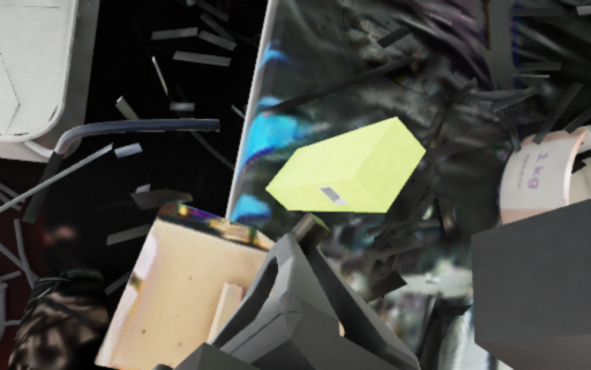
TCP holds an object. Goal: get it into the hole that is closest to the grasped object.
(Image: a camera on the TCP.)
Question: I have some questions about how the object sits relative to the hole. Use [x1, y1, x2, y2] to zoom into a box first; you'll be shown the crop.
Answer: [250, 160, 370, 280]
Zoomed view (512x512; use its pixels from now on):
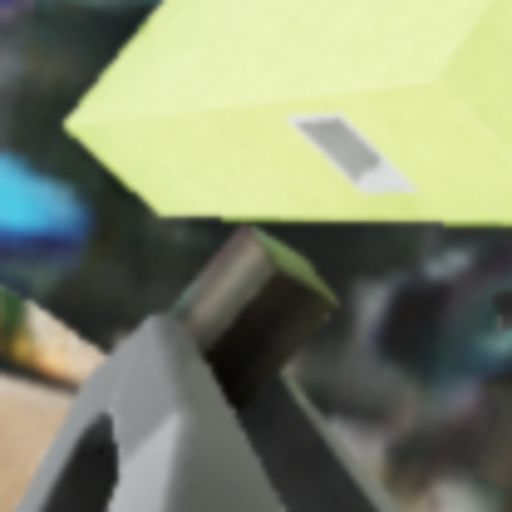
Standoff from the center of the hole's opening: 16.2 mm
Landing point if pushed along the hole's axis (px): [368, 154]
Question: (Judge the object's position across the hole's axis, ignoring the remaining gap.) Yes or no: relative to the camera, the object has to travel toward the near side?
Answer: No
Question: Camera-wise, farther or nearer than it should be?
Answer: Nearer
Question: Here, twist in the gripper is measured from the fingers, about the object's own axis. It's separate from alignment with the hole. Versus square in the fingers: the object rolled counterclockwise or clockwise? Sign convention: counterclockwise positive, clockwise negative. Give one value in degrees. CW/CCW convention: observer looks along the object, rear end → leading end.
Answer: -14
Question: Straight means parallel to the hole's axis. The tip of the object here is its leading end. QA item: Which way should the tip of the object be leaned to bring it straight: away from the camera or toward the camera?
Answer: The tip should be leaned 27° away from the camera.
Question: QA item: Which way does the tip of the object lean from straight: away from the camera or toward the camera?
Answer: The tip leans 27° toward the camera.
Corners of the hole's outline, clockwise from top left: [294, 122], [340, 118], [409, 186], [360, 186]
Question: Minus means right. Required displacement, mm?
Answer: 1.8 mm
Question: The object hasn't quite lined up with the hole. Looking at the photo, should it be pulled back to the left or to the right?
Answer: It should be pulled back to the left.
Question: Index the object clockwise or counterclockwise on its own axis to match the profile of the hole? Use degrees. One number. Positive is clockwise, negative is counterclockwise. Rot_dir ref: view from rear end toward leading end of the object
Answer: -17
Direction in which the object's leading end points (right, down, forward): [0.62, -0.77, -0.16]
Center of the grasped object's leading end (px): [291, 261]
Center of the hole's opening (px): [350, 153]
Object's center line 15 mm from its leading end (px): [210, 358]
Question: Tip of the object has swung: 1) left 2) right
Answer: 2
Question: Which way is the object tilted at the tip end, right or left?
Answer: Right
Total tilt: 27°
